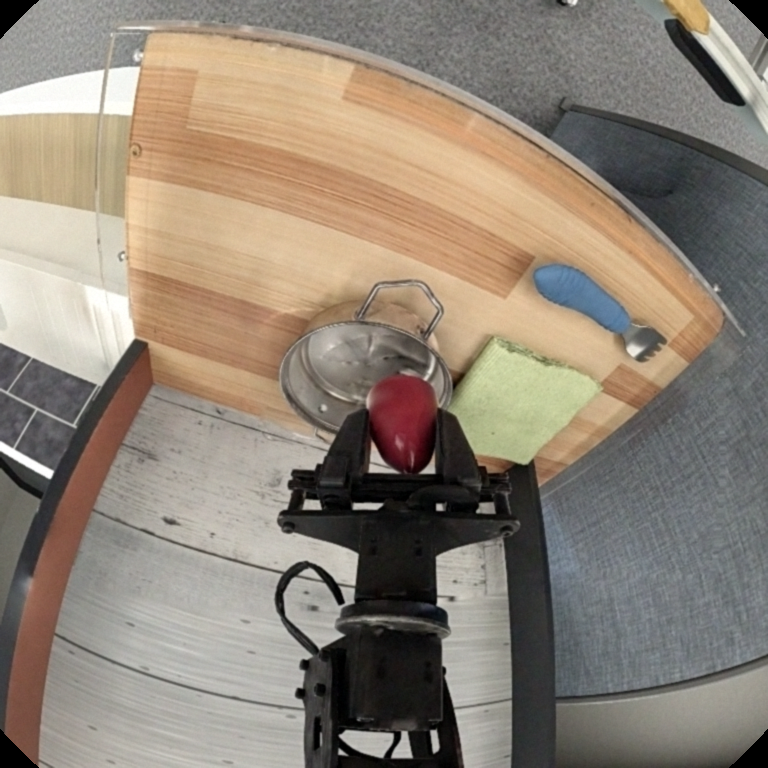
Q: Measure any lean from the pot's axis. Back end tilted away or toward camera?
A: toward
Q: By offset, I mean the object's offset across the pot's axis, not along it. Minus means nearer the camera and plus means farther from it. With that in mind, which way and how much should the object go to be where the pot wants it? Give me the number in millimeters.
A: -4 mm
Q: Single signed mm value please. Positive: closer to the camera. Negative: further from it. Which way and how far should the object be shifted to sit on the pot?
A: 4
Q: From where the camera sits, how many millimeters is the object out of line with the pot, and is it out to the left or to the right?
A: 21 mm, to the right
